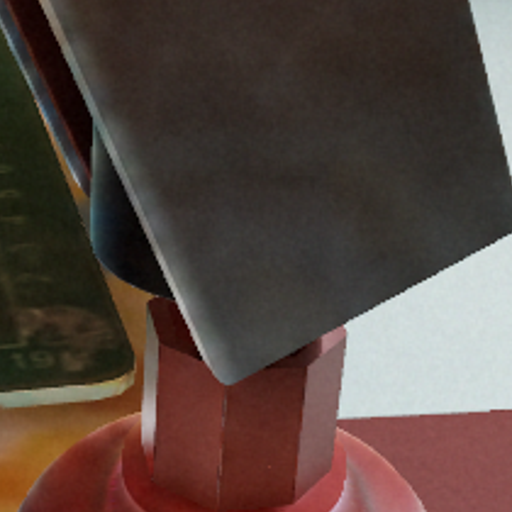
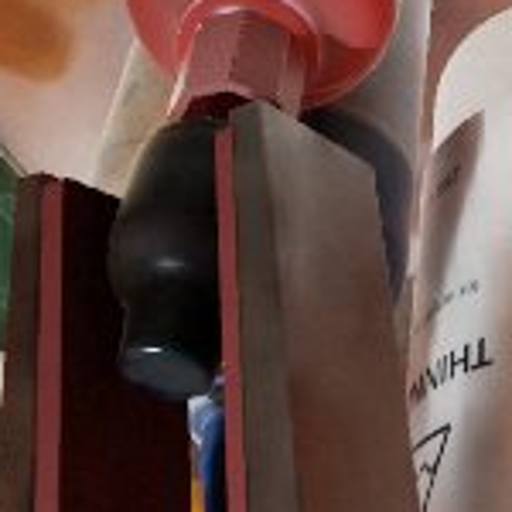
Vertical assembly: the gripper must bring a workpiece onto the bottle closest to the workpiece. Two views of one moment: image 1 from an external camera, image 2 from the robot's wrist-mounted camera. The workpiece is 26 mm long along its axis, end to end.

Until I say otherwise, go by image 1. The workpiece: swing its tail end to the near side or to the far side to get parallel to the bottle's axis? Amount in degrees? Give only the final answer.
Near side, 2°
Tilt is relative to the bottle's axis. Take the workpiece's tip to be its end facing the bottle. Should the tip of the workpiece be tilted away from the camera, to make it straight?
Yes
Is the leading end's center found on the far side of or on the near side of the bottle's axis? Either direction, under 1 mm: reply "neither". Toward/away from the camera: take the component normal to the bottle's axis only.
neither
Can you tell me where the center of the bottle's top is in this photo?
x=247, y=317
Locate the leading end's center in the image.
x=227, y=246
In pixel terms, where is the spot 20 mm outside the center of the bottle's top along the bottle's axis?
x=268, y=61
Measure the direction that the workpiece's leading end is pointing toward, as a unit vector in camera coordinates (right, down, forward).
[-0.10, 0.87, 0.49]
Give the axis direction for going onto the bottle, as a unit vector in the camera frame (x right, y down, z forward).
[-0.12, 0.85, 0.52]
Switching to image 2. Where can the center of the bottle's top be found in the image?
x=229, y=128
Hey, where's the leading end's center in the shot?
x=220, y=175
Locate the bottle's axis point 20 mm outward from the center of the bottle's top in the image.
x=196, y=267
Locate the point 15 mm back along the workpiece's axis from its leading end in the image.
x=191, y=284
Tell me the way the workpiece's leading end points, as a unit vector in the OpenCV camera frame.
[0.20, -0.76, 0.61]
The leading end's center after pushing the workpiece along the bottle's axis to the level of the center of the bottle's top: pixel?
x=228, y=139
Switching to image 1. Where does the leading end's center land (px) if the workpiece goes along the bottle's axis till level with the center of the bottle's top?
x=222, y=313
